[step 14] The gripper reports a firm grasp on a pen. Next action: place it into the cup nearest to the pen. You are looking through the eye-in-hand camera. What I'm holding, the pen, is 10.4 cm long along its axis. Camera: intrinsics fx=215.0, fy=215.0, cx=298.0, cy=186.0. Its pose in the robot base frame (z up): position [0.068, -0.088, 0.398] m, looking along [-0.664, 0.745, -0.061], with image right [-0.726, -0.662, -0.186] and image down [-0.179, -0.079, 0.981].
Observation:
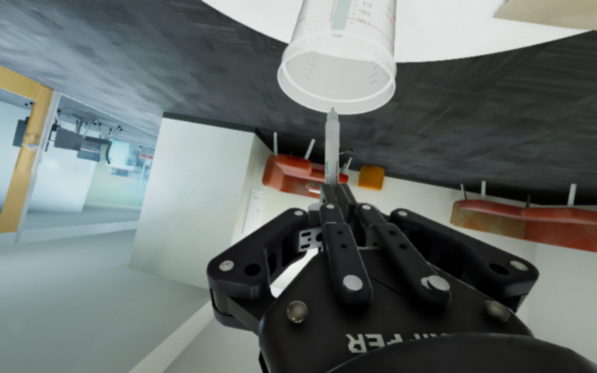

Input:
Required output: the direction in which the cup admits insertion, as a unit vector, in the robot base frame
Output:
[0.00, 0.00, -1.00]

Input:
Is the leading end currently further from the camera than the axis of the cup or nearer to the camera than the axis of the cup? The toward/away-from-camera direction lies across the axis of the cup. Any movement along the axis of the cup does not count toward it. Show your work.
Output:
Leading end at (332, 107), cup at (333, 89)
Gap along the axis ≈ 9.1 mm
Pushed straight in, it lands at (334, 97)
Its miss has a component of 7.5 px further from the camera
Scale that way ≈ 0.6 px/mm
Offset = 7.5 / 0.6 = 12.5 mm
=> Further

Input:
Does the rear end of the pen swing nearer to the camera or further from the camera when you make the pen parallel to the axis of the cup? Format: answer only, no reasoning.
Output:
Further

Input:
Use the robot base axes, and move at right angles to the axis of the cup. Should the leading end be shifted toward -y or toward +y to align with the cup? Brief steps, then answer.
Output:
Move to the right ≈ -2.1 mm, along [-0.69, -0.73, 0.00]
Move further from the camera ≈ -12.6 mm, along [-0.73, 0.69, 0.00]
y: -2.1 × -0.73 + -12.6 × 0.69 = -7.2 mm
=> -y

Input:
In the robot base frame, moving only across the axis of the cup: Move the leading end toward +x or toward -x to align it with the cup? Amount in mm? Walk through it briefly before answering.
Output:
Move to the right ≈ -2.1 mm, along [-0.69, -0.73, 0.00]
Move further from the camera ≈ -12.6 mm, along [-0.73, 0.69, 0.00]
x: -2.1 × -0.69 + -12.6 × -0.73 = 10.6 mm
=> +x, 10.6 mm

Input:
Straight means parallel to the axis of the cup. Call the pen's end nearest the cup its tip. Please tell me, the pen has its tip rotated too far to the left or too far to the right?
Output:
Too far to the left.

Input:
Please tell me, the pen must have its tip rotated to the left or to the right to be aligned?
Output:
To the right.

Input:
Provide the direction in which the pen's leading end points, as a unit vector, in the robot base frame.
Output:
[0.01, 0.20, -0.98]

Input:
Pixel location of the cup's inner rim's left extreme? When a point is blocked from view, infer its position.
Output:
(279, 82)

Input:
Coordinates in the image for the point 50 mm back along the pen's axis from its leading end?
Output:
(331, 161)

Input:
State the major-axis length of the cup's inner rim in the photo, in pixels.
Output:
115 px

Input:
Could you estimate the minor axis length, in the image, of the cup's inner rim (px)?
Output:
62 px

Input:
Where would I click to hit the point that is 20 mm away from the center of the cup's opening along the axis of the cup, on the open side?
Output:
(329, 112)

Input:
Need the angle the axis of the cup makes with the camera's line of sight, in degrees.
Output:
61°

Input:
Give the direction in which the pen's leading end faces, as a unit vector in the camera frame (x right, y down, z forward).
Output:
[0.04, -0.98, 0.20]

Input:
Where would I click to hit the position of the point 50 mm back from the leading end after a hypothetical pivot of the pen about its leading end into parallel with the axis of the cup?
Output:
(322, 162)
